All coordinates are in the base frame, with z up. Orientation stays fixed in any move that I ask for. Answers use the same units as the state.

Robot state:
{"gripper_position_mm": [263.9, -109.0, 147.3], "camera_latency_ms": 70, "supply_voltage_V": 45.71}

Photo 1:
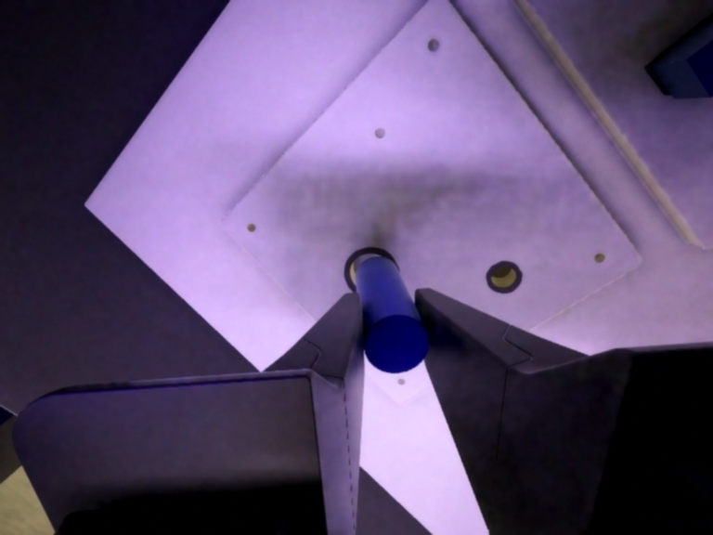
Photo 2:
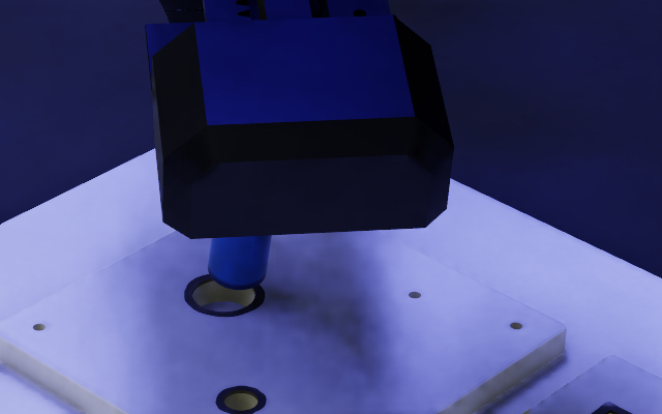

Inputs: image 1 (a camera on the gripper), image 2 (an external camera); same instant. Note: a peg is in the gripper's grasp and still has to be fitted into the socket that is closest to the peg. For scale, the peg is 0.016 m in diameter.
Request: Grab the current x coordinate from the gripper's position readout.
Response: 263.9 mm
